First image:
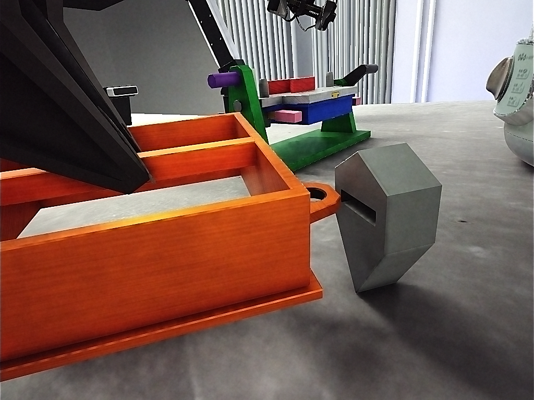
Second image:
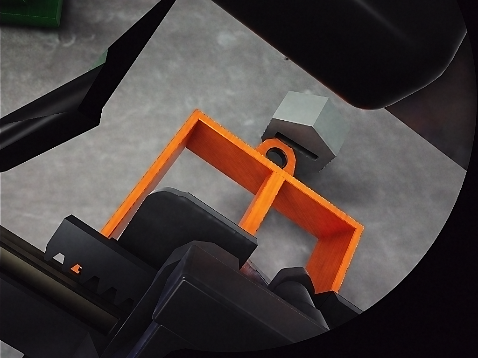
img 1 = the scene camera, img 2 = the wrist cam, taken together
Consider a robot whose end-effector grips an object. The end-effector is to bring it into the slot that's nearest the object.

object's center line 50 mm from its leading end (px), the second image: [244, 211]
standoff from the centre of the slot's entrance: 7.1 mm
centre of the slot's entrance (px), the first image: [356, 206]
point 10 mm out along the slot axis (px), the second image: [289, 158]

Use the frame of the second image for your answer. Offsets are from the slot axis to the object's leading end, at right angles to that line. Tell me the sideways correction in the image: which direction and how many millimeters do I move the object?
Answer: Right, 7.4 mm

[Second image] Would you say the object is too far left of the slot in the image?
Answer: Yes
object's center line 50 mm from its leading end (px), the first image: [230, 215]
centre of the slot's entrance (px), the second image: [296, 146]
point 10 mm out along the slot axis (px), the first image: [336, 210]
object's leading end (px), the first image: [334, 195]
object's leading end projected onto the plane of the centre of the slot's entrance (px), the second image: [288, 137]
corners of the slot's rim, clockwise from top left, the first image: [341, 188], [376, 211], [375, 227], [341, 201]
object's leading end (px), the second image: [283, 145]

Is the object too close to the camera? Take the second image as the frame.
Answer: Yes.

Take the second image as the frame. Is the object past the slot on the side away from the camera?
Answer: No

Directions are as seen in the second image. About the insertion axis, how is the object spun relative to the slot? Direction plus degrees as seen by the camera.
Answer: CW 7.3°

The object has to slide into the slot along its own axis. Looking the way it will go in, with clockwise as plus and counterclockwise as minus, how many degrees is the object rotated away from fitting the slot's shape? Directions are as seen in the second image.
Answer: +7.3°
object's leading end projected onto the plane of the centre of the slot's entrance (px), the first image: [348, 192]

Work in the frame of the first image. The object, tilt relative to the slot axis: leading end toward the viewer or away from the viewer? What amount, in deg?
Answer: 0.0°

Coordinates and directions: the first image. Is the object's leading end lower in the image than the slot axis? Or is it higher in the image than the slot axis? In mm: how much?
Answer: higher, 7.0 mm

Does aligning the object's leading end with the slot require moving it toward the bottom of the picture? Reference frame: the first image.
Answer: yes
